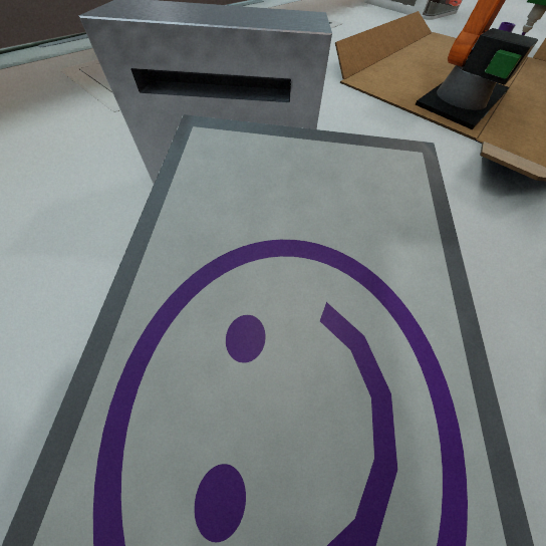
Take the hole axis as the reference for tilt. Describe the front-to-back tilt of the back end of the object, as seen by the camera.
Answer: Leaning away from the camera
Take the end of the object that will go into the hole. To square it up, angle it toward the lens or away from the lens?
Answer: Away from the lens
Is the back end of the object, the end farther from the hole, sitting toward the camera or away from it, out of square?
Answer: Away from it
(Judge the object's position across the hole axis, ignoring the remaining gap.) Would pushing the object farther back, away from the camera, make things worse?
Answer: No
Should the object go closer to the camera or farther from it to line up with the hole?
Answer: Farther
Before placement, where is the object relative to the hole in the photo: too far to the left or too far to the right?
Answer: It's too far to the right.
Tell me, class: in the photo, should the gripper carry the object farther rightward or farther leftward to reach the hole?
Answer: It should carry it farther leftward.
